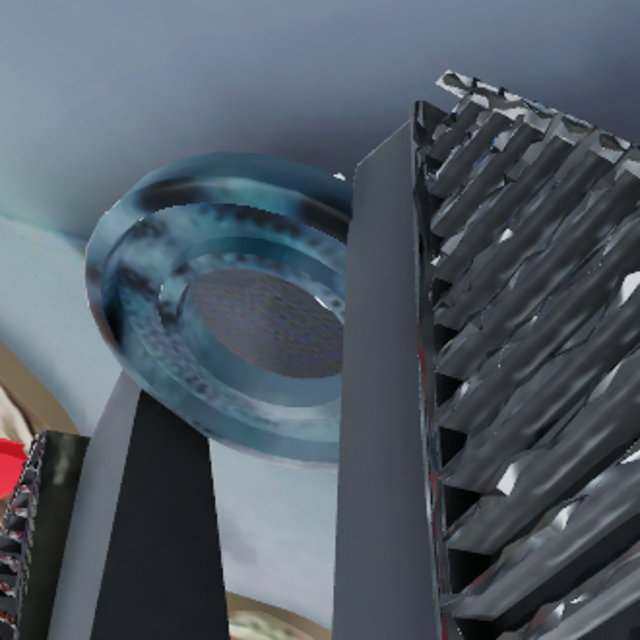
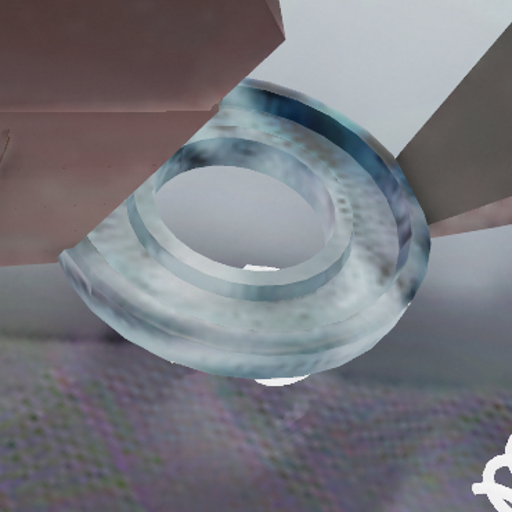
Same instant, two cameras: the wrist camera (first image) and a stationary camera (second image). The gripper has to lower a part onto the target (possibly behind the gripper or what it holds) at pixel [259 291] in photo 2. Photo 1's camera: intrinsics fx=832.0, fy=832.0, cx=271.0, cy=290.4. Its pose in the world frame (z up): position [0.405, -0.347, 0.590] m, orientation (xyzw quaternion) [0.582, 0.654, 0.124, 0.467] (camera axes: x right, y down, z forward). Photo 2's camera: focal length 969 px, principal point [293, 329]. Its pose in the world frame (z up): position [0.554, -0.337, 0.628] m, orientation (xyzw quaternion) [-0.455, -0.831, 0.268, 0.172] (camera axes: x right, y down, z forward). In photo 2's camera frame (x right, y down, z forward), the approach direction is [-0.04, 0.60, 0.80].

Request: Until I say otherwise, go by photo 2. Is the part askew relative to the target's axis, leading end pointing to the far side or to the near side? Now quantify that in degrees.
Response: Near side, 1 deg
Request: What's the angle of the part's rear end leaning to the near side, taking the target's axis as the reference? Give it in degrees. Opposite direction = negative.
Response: -1
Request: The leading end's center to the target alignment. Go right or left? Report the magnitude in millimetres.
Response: Right, 3 mm
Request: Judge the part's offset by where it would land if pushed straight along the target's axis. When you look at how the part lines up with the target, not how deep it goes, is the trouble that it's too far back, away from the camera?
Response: Yes
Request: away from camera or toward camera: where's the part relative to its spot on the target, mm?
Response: away from camera, 4 mm
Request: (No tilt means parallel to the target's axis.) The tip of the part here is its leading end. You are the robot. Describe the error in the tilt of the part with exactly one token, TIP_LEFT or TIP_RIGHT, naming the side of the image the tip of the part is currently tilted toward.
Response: TIP_LEFT
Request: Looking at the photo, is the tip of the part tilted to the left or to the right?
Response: To the left.
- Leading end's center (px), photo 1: [278, 314]
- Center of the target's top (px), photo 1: [338, 296]
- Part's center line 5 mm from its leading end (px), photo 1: [264, 342]
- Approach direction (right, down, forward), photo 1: [0.47, -0.71, 0.53]
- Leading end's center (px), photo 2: [238, 228]
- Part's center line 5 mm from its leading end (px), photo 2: [245, 200]
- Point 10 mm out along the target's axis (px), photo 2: [260, 239]
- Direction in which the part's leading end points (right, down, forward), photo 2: [-0.23, 0.61, 0.76]
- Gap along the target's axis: 7 mm
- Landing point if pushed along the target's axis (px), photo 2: [238, 265]
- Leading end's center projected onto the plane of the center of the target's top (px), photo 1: [304, 274]
